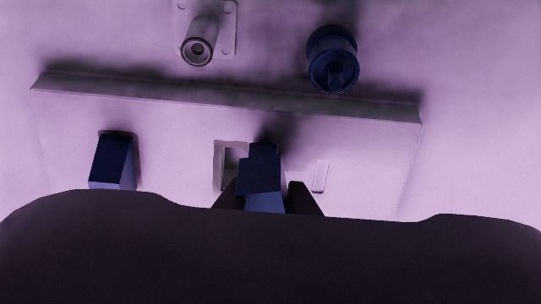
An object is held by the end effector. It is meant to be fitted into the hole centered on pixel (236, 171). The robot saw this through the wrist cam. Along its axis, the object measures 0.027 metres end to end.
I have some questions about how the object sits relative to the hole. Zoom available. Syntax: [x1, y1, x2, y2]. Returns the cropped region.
[210, 80, 370, 240]
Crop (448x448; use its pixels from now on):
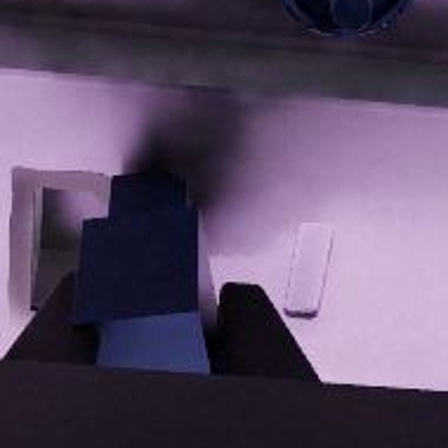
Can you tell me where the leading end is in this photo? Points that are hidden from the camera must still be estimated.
[160, 231]
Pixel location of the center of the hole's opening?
[74, 254]
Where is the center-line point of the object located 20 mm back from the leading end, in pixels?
[155, 352]
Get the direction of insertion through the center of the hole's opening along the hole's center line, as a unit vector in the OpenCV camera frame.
[0.03, -0.60, 0.80]
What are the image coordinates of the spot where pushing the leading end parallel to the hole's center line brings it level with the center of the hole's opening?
[160, 220]
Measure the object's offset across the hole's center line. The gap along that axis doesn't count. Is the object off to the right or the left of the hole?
It's off to the right.
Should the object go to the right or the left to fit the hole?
It should go to the left.
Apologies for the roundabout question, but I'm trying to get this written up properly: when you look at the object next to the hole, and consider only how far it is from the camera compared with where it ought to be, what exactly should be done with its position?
Move it farther from the camera
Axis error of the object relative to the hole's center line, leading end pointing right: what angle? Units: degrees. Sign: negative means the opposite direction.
-1
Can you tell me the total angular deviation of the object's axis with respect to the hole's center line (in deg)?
1°
